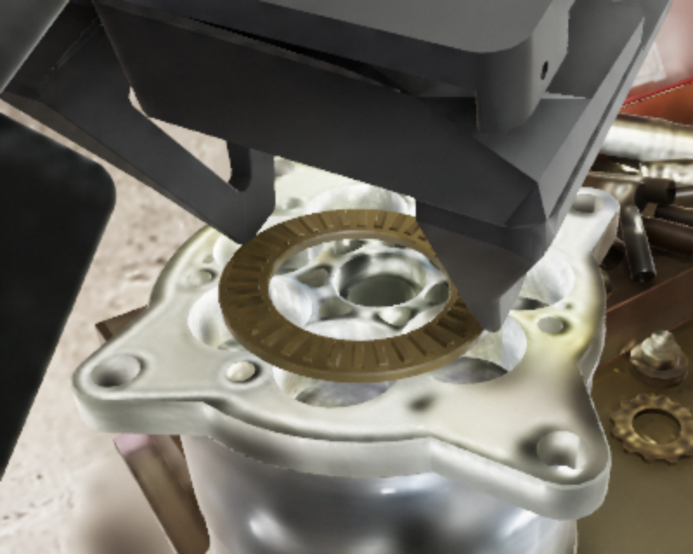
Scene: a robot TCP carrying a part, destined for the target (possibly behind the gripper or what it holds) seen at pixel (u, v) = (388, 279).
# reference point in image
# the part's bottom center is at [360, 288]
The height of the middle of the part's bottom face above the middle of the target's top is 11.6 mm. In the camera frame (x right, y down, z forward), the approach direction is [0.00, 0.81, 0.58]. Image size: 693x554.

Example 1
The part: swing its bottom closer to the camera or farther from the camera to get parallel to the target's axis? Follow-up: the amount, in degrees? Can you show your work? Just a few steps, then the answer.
If it were straight, the part would be seen about 54° from end-on
It's seen about 53° from end-on
Its back end leans 54 - 53 = 1° closer to the camera, so its bottom points farther from the camera
=> closer, 1°

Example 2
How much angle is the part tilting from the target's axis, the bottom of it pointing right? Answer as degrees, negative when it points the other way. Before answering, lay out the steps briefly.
Bottom at [360, 288]
10 mm back along its center line: [360, 254]
If it were straight, that would be at [357, 254]
The difference has a component of 2.7 px right
At about 4.32 px/mm, that's 2.7 / 4.32 = 0.6 mm
Its back end leans asin(0.6 / 10) = 3° that way, so its bottom points left
=> -3

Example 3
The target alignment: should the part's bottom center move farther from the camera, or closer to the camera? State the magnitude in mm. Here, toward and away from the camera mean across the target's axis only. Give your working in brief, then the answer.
Bottom at [360, 288], target at [388, 279]
Gap along the axis ≈ 11.6 mm
Pushed straight on, it lands at [362, 326]
Its miss has a component of 45.9 px closer to the camera
Scale that way ≈ 2.35 px/mm
Offset = 45.9 / 2.35 = 19.5 mm
=> farther, 19.5 mm

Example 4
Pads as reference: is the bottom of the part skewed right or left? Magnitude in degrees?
Can't tell exactly from this view: probably between 7° left and 26° right. A closer look or another angle would help.
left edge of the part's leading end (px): [218, 290]
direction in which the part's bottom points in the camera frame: [-0.06, 0.81, 0.59]
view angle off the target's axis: 54°
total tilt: 4°
